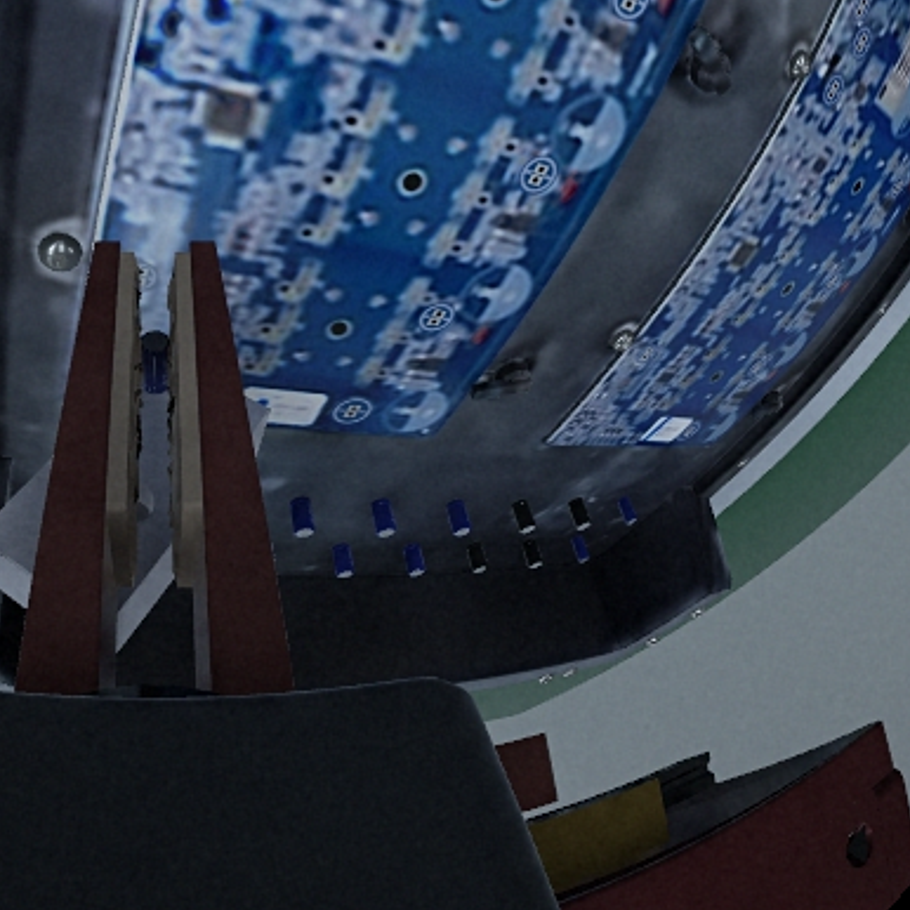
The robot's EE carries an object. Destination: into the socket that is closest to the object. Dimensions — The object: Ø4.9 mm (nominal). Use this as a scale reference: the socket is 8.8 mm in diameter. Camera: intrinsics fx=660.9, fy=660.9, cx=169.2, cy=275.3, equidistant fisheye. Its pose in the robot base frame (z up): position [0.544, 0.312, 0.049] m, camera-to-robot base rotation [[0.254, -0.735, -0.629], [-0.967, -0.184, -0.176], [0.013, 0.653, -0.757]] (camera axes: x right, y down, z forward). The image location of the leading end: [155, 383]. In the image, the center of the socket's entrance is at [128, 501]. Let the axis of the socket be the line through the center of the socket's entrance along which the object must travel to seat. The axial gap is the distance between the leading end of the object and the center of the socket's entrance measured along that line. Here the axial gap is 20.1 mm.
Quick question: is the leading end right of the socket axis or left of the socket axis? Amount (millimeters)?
right, 2.9 mm

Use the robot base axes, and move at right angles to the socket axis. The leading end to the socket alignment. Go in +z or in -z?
+z

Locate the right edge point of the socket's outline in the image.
[154, 503]

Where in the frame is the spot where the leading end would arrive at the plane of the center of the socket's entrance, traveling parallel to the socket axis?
[148, 453]

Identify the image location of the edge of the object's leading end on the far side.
[156, 371]

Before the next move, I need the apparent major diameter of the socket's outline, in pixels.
51 px

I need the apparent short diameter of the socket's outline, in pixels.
43 px

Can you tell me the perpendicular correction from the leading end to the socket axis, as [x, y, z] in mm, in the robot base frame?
[-0.6, 3.4, 10.5]

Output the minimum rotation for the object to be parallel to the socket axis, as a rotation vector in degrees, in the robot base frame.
[-1, 5, -4]

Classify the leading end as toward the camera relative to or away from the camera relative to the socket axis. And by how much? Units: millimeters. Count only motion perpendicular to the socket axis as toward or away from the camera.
away, 10.7 mm

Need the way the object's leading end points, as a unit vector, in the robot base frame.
[-0.96, -0.25, -0.08]

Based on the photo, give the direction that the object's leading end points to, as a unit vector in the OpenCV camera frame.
[0.00, 0.70, 0.71]
